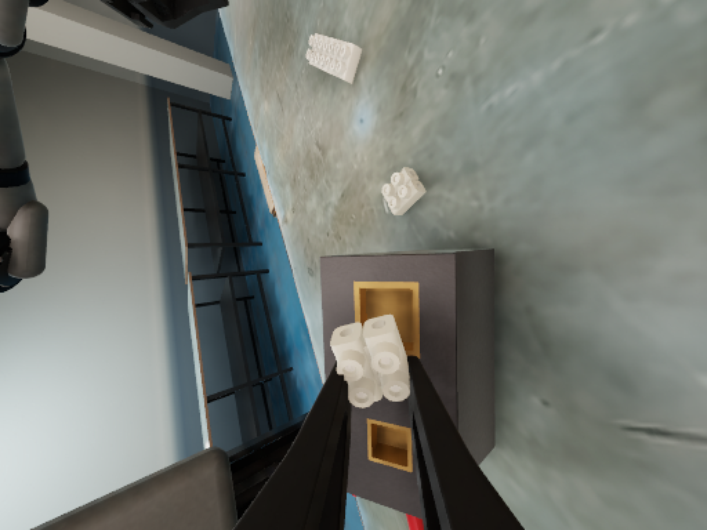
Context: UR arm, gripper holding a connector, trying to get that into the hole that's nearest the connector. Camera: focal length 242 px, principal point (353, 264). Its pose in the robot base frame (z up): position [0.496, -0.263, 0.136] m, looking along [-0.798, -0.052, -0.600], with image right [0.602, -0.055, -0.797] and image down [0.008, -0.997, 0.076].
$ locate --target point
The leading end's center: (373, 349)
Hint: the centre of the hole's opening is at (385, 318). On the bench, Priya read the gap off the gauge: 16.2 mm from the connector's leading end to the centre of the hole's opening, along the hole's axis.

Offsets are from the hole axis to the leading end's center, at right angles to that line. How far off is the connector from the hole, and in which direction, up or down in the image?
6 mm down
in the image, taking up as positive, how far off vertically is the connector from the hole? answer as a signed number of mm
-6 mm
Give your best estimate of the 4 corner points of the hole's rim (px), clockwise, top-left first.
(359, 287), (412, 289), (413, 351), (361, 345)
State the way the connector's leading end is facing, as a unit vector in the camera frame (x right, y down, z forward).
[0.09, -0.31, 0.94]
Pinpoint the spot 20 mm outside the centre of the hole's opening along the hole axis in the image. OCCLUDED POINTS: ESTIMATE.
(371, 335)
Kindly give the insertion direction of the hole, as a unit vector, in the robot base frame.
[-0.53, 0.00, -0.85]
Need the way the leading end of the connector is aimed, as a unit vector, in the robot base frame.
[-0.70, 0.26, -0.66]
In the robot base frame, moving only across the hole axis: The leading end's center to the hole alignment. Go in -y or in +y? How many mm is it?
+y, 6 mm
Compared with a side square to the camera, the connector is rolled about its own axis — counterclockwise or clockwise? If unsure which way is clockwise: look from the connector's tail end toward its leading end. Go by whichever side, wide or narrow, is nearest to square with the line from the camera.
Counterclockwise
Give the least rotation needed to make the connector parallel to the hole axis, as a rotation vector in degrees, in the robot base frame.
[-13, -14, 8]
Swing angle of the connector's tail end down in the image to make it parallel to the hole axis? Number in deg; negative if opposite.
-14
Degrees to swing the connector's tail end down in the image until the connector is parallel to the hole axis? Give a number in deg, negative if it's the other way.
-14
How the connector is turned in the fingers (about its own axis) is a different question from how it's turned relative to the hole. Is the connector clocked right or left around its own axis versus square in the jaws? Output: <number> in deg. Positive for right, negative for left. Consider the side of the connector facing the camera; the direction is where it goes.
-15
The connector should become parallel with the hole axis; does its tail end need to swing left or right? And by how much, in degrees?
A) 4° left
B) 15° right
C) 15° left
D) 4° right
C
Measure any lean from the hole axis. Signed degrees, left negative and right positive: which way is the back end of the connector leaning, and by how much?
+15°
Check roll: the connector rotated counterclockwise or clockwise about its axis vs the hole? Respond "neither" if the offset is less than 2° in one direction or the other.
Counterclockwise
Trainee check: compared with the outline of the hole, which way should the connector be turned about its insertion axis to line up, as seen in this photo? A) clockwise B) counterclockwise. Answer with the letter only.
A
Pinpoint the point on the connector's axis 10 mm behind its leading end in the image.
(373, 369)
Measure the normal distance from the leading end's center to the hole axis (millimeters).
6 mm
